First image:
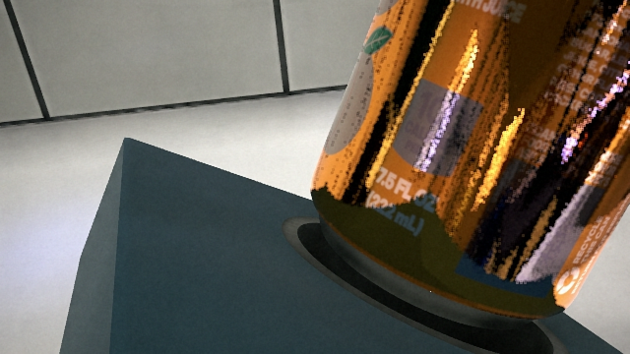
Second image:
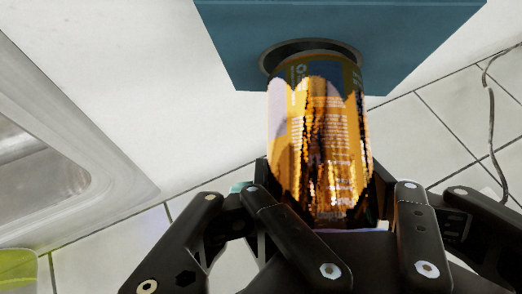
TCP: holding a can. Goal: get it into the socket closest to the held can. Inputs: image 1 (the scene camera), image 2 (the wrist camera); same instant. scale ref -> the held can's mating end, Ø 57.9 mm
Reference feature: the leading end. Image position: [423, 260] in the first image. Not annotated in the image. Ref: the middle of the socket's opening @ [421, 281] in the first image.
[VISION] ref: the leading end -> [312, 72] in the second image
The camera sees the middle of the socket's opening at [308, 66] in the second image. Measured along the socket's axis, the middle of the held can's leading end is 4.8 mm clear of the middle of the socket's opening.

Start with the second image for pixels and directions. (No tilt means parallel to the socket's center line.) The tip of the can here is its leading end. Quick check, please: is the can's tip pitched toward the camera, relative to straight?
No
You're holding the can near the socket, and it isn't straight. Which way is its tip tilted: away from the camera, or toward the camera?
away
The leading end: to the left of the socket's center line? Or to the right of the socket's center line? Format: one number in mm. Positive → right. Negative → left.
2
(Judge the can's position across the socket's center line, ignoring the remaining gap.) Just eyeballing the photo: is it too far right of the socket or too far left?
It's too far right.
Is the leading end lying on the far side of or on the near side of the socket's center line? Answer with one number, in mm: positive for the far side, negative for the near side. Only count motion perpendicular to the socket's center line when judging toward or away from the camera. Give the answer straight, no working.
-1
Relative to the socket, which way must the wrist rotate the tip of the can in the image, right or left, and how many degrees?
Right, 5 degrees
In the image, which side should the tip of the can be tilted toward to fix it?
Right
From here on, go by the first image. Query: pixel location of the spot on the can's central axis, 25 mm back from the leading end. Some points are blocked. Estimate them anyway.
[473, 155]
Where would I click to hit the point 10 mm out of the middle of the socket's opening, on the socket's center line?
[440, 240]
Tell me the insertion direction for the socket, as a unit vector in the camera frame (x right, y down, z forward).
[-0.39, 0.91, 0.14]
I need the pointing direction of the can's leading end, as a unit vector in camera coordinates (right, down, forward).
[-0.35, 0.89, 0.29]
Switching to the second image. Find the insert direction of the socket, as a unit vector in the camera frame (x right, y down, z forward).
[0.07, -0.99, 0.15]
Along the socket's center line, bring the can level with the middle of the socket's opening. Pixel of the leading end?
[312, 65]
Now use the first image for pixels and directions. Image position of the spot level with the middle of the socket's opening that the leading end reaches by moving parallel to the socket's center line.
[414, 280]
